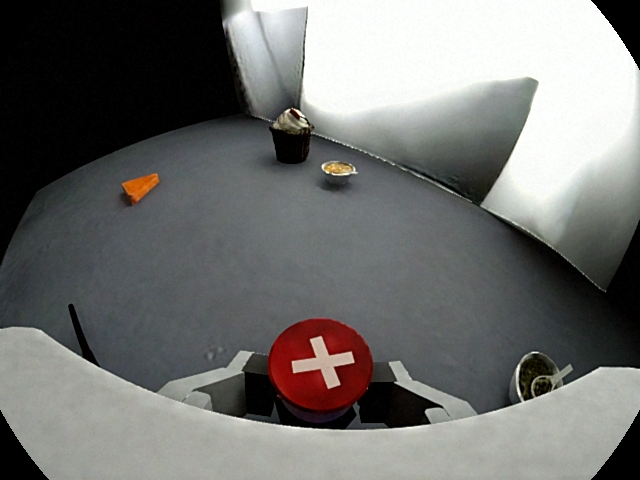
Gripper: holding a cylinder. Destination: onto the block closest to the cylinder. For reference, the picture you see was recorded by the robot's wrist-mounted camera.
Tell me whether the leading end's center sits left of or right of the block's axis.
Right

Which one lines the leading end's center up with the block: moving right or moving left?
Left

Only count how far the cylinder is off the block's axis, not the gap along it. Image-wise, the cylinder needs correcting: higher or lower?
Lower

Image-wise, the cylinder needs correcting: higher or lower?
Lower

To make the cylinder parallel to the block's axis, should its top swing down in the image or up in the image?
Up

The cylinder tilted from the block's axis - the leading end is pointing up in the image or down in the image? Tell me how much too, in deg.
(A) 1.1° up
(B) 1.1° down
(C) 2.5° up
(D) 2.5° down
C

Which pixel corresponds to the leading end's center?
(318, 386)

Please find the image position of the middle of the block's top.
(315, 408)

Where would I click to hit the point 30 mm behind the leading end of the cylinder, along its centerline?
(320, 362)

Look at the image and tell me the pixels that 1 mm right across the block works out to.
2.6

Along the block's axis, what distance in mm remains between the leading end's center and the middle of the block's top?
Can't tell exactly from nearly end-on: roughly 0 to 6 mm. A look from the side would help.

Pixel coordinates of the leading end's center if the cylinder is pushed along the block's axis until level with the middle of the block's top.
(317, 387)
